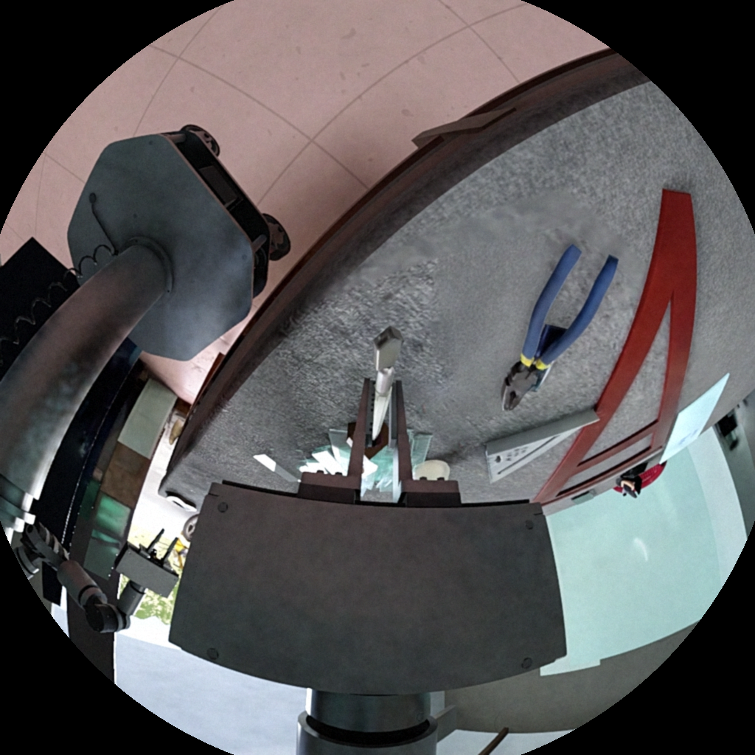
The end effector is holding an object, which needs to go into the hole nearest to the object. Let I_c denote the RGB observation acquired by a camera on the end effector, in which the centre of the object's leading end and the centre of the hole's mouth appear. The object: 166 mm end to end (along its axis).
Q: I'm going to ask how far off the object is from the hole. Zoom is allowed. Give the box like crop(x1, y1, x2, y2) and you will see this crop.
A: crop(320, 390, 420, 490)
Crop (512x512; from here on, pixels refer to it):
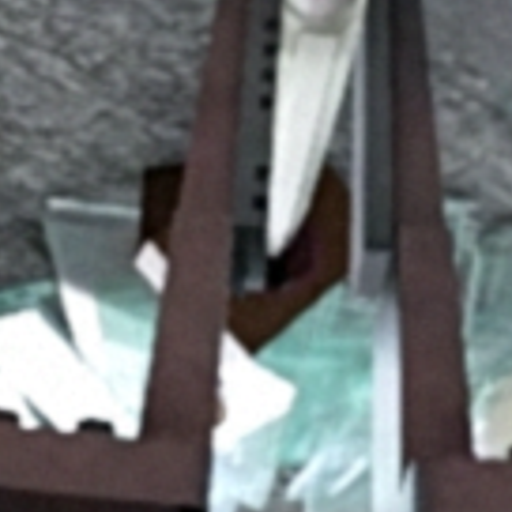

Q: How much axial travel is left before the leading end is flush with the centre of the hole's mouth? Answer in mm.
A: Unclear when looking along the axis: about 0 to 23 mm. A look from the side would help.

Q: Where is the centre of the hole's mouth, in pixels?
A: (275, 250)

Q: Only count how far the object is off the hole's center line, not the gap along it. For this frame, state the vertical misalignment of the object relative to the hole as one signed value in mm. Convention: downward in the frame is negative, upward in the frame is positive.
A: +2.1 mm

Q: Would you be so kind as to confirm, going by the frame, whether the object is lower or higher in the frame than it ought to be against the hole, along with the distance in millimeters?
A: Higher, 2.1 mm

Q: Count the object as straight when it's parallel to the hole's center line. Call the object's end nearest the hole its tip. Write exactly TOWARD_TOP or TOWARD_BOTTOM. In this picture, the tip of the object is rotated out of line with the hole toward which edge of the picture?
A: TOWARD_BOTTOM

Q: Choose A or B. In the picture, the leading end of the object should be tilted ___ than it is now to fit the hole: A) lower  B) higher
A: B

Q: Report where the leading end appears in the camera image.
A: (269, 238)

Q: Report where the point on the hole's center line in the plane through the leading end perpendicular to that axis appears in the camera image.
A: (276, 249)

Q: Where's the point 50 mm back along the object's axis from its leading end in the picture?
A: (287, 154)

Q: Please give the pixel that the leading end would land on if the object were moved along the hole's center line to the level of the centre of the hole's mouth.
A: (268, 239)
